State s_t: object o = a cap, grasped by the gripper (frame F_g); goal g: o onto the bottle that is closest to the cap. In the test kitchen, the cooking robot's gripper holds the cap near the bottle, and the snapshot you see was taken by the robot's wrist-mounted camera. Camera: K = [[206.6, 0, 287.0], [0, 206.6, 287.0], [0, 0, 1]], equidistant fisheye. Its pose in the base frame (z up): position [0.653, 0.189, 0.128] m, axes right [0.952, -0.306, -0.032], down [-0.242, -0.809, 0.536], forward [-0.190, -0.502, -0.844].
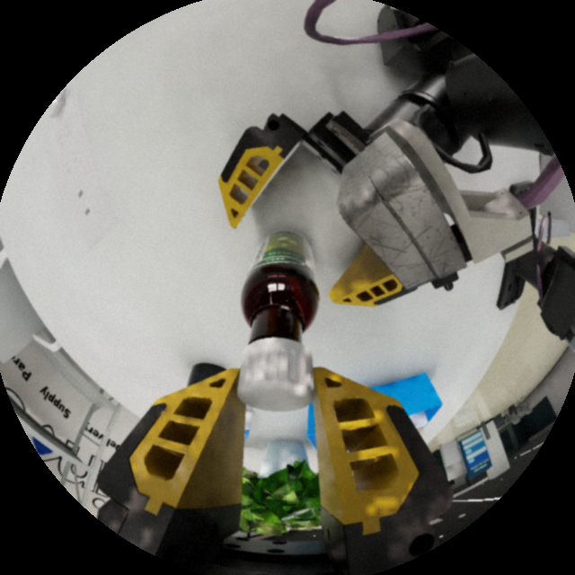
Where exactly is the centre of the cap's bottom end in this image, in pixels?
(277, 358)
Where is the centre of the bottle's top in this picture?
(274, 353)
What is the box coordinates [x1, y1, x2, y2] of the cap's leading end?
[243, 337, 312, 374]
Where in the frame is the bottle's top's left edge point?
(246, 350)
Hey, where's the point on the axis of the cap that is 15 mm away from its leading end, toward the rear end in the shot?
(275, 390)
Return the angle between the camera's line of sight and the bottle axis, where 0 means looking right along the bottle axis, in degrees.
51
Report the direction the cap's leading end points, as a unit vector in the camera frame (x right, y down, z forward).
[0.02, -0.61, 0.79]
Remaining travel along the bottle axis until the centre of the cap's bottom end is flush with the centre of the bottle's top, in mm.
4.8 mm
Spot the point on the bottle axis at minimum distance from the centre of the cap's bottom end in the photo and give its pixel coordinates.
(273, 362)
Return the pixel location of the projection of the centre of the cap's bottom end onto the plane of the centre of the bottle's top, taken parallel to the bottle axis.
(278, 350)
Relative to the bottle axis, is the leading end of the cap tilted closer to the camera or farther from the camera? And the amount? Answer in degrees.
5° closer
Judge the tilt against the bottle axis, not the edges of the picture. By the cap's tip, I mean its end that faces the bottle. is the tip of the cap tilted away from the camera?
no
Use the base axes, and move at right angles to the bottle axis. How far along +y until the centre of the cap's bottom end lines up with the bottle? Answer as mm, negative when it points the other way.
-2.1
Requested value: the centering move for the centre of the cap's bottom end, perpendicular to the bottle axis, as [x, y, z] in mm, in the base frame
[-2.7, -2.1, 0.0]
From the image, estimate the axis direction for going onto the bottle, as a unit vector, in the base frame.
[0.00, 0.00, -1.00]
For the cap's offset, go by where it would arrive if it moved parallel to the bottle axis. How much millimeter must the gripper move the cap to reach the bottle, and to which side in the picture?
1.6 mm to the left
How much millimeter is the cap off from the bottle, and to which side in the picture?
1.6 mm to the right
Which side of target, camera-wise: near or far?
Near.
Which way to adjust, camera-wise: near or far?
Far.
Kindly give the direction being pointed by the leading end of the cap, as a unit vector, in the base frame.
[0.02, 0.09, -1.00]
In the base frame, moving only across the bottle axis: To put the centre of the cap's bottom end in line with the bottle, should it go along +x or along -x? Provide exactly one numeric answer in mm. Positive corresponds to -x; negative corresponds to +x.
2.7
